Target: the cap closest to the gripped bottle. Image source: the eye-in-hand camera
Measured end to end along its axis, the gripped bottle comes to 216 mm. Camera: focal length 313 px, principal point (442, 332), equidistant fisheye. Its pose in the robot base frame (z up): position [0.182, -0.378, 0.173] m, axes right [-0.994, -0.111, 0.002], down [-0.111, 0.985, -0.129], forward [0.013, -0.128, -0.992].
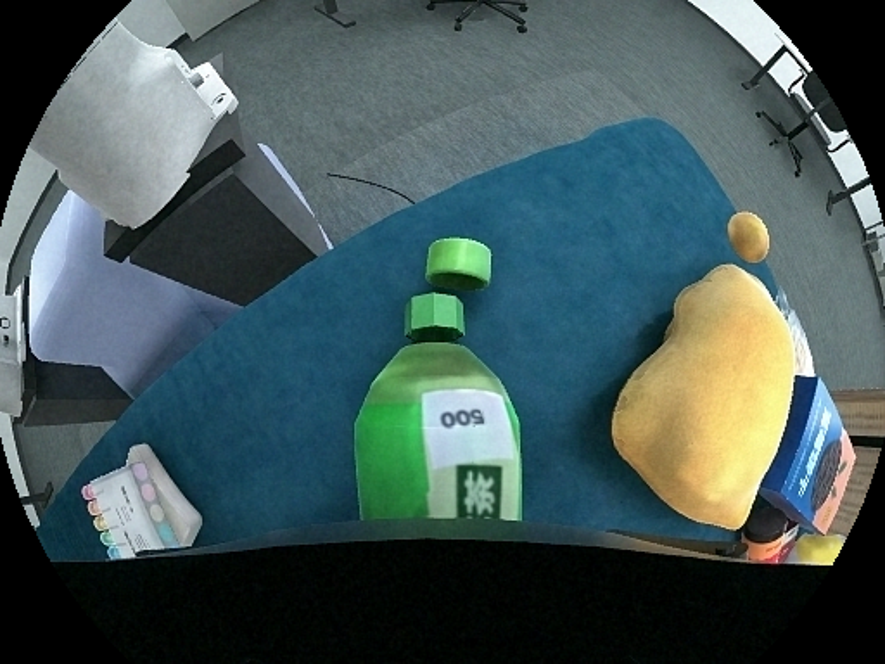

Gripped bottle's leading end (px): (434, 304)
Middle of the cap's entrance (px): (457, 282)
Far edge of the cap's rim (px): (455, 289)
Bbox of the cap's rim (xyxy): [429, 272, 485, 290]
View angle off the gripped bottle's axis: 67°
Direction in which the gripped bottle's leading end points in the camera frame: [-0.02, -0.95, 0.30]
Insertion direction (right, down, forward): [0.11, -0.98, 0.13]
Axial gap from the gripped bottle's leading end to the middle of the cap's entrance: 14 mm
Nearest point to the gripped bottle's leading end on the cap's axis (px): (454, 309)
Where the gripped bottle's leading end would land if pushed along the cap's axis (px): (437, 275)
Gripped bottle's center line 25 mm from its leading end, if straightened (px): (427, 360)
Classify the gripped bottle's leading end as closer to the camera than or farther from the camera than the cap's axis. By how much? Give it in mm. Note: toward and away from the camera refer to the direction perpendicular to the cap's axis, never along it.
Unclear from this view: somewhere between 14 mm closer and 2 mm closer. A closer look or another angle would help.
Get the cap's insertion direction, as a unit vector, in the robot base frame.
[0.00, -1.00, -0.01]
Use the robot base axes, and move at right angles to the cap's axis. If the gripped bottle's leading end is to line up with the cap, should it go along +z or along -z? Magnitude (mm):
Unclear from this view: somewhere between 11 mm -z and 1 mm +z. I'd look again from closer, or from another side.
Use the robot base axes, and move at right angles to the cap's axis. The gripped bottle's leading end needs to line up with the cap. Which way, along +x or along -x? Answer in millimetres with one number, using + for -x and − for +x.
9
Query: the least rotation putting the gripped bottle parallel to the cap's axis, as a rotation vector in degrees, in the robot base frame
[-10, 0, -8]
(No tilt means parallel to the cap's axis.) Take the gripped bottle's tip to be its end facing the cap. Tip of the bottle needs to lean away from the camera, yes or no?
No
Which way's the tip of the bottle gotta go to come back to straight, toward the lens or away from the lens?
Toward
